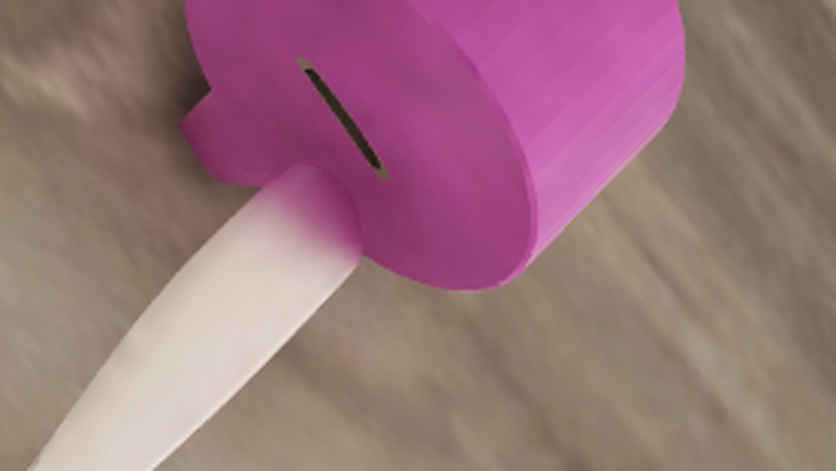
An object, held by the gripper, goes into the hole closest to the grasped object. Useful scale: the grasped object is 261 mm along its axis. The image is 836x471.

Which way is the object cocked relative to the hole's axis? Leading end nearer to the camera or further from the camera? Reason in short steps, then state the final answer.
If it were straight, the object would be seen about 64° from end-on
It's seen about 51° from end-on
Its tail end leans 64 - 51 = 13° nearer to the camera, so its leading end points further from the camera
=> Further
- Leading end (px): [345, 190]
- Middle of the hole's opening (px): [344, 118]
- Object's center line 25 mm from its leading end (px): [238, 306]
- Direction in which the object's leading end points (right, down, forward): [0.60, -0.61, 0.52]
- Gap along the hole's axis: 7.3 mm
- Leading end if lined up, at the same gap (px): [308, 151]
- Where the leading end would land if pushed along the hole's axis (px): [381, 157]
